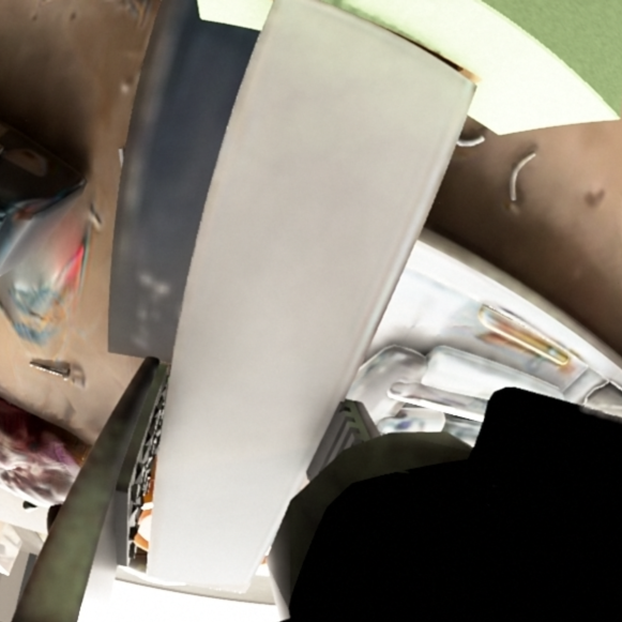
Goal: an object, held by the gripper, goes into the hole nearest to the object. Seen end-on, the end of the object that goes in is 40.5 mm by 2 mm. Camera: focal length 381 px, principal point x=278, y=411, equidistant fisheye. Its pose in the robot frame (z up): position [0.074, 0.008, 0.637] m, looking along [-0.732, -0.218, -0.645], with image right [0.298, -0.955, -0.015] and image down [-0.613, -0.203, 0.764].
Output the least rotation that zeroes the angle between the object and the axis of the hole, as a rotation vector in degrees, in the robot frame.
[0, 9, 0]
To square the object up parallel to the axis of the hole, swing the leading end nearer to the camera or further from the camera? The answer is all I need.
Further
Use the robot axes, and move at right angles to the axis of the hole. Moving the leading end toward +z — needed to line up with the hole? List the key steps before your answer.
Move to the right ≈ -5.1 mm, along [0.06, -0.99, 0.16]
Move further from the camera ≈ 2.1 mm, along [-0.38, -0.17, -0.91]
z: -5.1 × 0.16 + 2.1 × -0.91 = -2.7 mm
Answer: No
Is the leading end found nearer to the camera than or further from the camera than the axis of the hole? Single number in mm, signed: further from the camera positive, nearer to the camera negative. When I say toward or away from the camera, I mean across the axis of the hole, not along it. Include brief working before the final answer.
Leading end at x=389, y=29, hole at x=360, y=22
Gap along the axis ≈ 0.8 mm
Pushed straight in, it lands at x=390, y=26
Its miss has a component of 5.8 px nearer to the camera
Scale that way ≈ 2.68 px/mm
Offset = 5.8 / 2.68 = 2.2 mm
Answer: -2.2
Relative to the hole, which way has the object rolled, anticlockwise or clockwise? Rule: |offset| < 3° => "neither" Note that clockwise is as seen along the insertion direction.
Clockwise
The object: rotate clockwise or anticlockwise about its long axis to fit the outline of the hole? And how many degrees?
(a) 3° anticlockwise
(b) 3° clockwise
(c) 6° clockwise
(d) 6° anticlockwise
d
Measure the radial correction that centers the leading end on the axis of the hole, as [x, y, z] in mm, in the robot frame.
[-1.1, 4.7, -2.8]
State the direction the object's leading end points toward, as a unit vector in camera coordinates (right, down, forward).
[0.28, -0.78, -0.56]
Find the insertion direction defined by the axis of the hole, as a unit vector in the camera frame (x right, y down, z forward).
[0.28, -0.86, -0.43]
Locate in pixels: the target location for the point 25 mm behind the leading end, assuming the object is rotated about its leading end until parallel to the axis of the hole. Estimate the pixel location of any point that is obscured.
x=352, y=140
